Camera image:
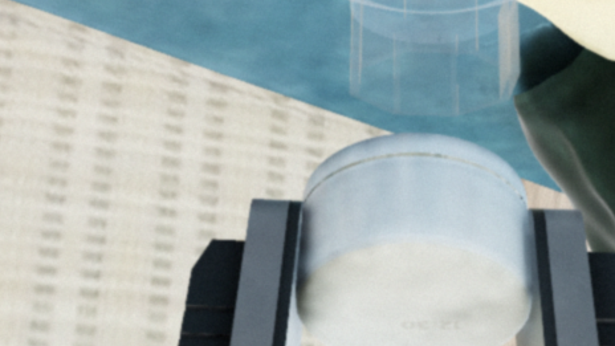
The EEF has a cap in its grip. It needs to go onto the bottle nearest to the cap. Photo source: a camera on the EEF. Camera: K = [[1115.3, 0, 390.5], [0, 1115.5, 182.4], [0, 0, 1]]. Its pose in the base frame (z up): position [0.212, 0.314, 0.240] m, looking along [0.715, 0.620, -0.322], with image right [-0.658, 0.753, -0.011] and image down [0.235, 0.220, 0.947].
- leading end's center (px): (414,204)
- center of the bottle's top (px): (432,84)
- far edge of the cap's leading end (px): (415,267)
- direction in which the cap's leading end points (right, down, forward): [0.02, -0.79, 0.62]
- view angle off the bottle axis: 66.2°
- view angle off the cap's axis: 52.9°
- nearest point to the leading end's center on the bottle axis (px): (432,211)
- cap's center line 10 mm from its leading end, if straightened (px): (414,273)
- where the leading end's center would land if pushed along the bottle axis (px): (415,75)
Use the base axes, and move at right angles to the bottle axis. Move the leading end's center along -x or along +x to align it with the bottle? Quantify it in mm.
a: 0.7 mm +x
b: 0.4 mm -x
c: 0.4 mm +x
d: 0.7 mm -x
a
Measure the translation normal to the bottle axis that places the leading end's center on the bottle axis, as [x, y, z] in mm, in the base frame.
[0.7, 4.2, 0.0]
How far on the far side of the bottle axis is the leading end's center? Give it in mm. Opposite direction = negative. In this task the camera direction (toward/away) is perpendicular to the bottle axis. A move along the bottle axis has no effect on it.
-3.4
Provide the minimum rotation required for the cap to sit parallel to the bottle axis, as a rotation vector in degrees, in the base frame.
[-13, 14, 0]
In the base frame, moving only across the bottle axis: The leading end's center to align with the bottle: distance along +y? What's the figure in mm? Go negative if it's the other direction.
4.2
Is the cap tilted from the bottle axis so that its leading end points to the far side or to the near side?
far side
